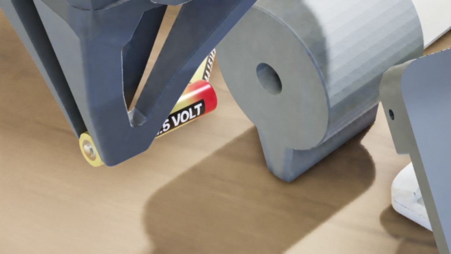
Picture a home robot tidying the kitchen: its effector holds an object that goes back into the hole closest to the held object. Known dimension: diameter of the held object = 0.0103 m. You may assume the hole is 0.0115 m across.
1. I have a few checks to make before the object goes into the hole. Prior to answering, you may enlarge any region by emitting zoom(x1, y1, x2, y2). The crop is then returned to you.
zoom(130, 0, 300, 170)
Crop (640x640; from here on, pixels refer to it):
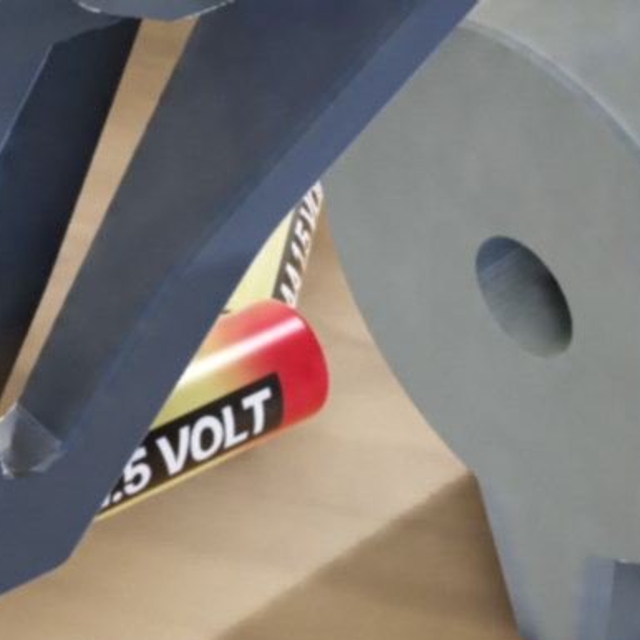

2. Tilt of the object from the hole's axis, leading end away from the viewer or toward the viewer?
Away

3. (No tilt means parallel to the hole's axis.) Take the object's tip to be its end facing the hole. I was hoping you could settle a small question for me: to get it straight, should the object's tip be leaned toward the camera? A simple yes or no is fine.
Yes

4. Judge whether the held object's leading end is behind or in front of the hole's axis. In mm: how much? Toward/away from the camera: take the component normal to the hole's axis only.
In front, 5.3 mm

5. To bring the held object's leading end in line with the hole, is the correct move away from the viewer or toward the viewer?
Away

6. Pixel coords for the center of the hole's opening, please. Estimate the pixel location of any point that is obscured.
(523, 297)

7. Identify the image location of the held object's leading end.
(289, 356)

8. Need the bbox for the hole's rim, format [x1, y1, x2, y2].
[476, 236, 572, 358]

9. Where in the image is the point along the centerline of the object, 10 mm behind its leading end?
(193, 401)

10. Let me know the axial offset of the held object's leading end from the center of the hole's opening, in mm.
24.8 mm

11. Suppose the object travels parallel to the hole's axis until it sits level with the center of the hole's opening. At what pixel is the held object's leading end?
(512, 215)
